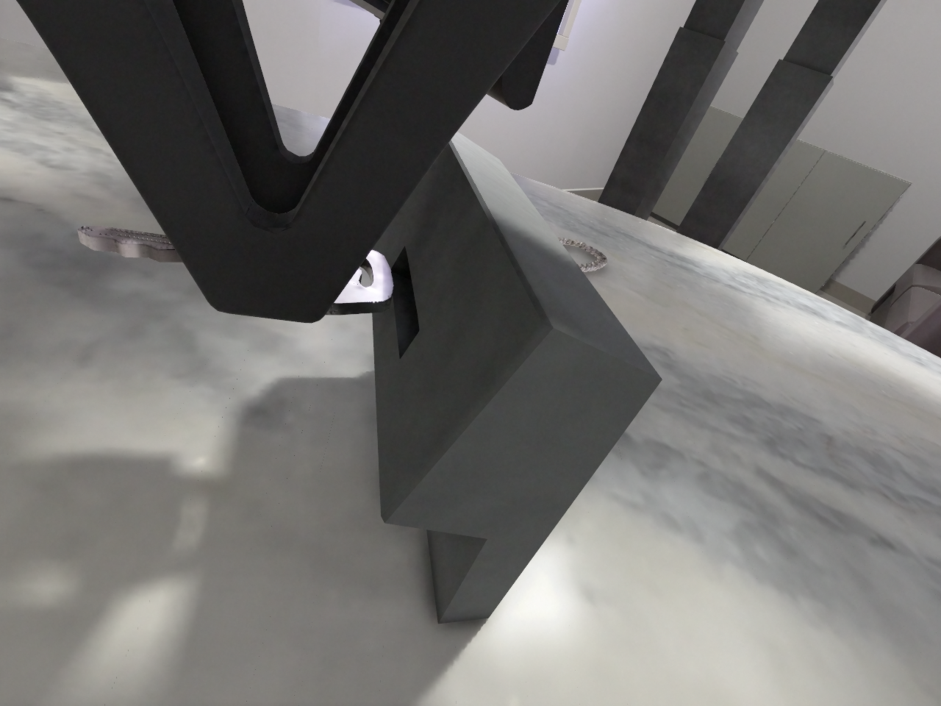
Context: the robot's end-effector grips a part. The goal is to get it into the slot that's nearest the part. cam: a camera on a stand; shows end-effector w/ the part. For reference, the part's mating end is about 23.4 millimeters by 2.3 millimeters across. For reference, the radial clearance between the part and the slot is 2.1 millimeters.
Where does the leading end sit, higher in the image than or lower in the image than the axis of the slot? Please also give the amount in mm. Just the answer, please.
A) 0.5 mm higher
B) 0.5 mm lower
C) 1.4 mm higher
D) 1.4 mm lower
C
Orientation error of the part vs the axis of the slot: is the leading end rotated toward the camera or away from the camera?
Toward
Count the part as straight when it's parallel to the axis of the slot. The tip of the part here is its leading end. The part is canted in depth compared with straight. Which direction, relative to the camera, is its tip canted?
Toward the camera
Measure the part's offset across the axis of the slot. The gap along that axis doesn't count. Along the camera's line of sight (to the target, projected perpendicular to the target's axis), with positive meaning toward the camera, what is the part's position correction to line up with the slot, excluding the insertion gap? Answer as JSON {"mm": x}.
{"mm": 2.8}
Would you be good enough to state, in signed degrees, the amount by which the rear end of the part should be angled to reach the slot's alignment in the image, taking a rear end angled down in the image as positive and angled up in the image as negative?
-15°
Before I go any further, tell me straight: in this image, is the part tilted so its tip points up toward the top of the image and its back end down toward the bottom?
Yes
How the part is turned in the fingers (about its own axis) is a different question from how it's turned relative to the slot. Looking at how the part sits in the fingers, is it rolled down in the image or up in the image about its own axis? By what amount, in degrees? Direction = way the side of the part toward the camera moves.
Down, 2 deg
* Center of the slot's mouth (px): (402, 295)
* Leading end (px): (392, 282)
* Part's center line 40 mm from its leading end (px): (126, 240)
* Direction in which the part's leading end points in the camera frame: [0.94, 0.11, 0.31]
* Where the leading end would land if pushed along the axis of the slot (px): (401, 286)
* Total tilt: 17 deg
